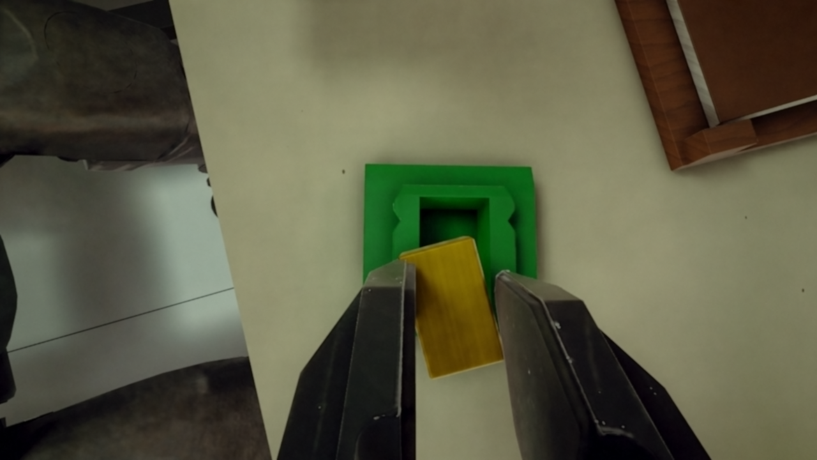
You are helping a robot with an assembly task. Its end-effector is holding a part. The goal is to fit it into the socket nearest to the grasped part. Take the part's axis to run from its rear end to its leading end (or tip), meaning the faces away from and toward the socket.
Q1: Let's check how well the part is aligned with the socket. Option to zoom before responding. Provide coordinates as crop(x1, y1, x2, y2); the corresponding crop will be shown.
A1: crop(270, 80, 650, 460)
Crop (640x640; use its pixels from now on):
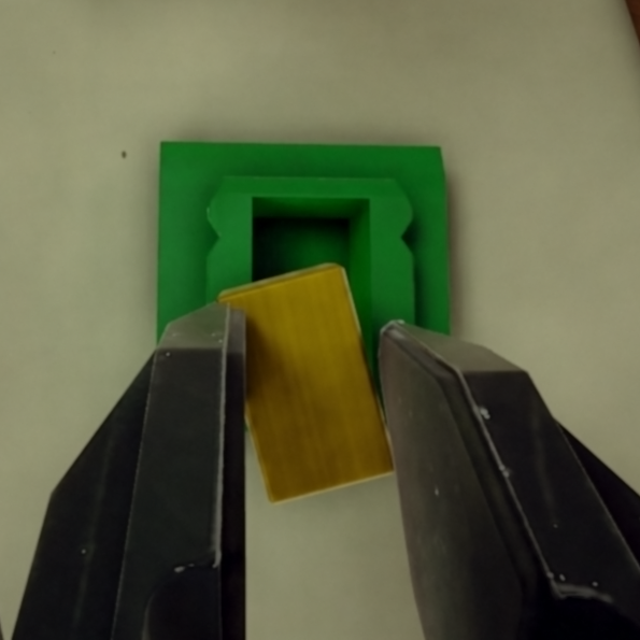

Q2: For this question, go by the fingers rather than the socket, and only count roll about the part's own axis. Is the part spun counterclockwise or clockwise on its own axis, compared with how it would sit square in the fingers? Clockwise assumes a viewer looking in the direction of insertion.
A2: counterclockwise

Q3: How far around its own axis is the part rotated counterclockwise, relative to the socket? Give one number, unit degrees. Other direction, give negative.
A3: 15

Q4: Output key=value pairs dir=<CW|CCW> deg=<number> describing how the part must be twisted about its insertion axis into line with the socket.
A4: dir=CW deg=15

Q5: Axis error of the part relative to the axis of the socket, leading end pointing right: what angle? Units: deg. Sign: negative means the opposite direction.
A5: 4

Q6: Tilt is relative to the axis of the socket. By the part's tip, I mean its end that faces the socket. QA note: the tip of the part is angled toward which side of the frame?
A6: Right

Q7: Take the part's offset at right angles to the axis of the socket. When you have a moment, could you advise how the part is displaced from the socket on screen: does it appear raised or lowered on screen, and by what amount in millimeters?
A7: Lowered, 11.4 mm

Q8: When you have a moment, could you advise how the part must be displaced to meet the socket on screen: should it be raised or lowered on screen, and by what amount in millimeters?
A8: Raised, 11.4 mm

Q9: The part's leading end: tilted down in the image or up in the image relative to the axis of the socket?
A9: up

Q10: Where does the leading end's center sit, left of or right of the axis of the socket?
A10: left

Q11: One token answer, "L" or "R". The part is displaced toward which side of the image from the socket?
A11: L
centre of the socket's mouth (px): (311, 290)
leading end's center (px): (299, 369)
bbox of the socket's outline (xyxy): [250, 195, 374, 387]
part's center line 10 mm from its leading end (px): (303, 380)
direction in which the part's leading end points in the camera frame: [0.02, 0.01, 1.00]

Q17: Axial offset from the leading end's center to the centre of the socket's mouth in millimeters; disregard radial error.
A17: Can't tell exactly from nearly end-on: roughly 0 to 12 mm. A look from the side would help.
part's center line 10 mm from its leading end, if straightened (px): (309, 369)
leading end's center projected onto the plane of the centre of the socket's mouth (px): (293, 370)
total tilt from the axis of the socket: 9°
